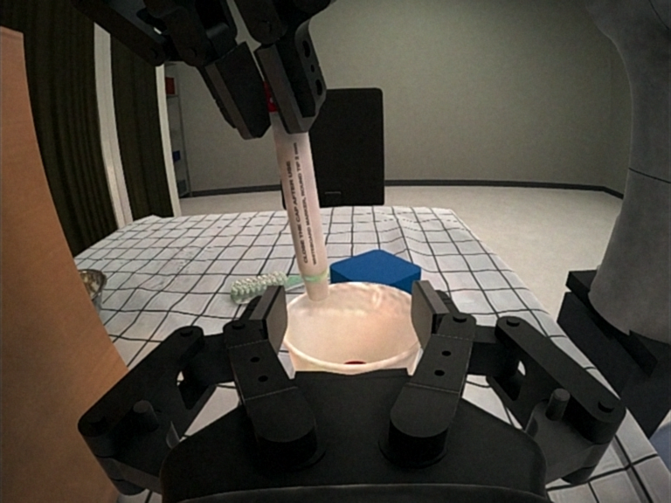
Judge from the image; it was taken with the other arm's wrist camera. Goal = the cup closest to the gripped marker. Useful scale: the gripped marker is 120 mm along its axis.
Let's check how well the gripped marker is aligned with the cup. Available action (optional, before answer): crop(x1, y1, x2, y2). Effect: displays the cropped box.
crop(160, 130, 460, 430)
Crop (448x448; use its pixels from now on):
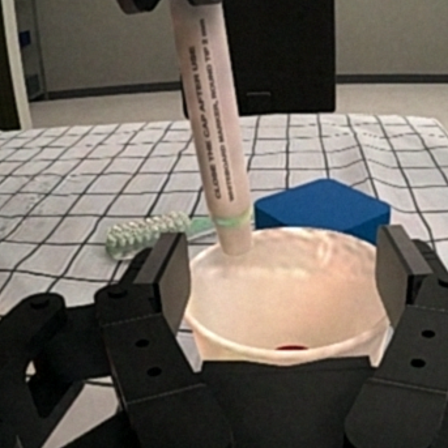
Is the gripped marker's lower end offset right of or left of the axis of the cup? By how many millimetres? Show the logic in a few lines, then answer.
Lower end at (237, 247), cup at (289, 279)
Gap along the axis ≈ 4.7 mm
Pushed straight in, it lands at (238, 258)
Its miss has a component of 50.4 px left
Scale that way ≈ 2.93 px/mm
Offset = 50.4 / 2.93 = 17.2 mm
Answer: 17.2 mm left
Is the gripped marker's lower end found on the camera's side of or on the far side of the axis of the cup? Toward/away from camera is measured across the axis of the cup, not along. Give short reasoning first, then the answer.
Lower end at (237, 247), cup at (289, 279)
Gap along the axis ≈ 4.7 mm
Pushed straight in, it lands at (238, 258)
Its miss has a component of 23.6 px away from the camera
Scale that way ≈ 1.58 px/mm
Offset = 23.6 / 1.58 = 14.9 mm
Answer: Far side
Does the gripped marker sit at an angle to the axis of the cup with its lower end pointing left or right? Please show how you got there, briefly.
Lower end at (237, 247)
50 mm back along its center line: (213, 112)
If it were straight, that would be at (227, 108)
The difference has a component of 13.5 px left
At about 3.22 px/mm, that's 13.5 / 3.22 = 4.2 mm
Its top leans asin(4.2 / 50) = 5° that way, so its lower end points right
Answer: Right
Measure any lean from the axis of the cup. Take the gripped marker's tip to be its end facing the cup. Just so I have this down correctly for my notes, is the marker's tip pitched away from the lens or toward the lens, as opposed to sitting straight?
Away
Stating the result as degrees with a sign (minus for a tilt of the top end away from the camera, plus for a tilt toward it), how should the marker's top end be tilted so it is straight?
-3°
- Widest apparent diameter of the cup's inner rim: 212 px
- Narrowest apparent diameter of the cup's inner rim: 121 px
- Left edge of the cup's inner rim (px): (183, 284)
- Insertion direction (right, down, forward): [0.04, 0.92, 0.39]
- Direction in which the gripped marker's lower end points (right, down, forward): [0.13, 0.89, 0.44]
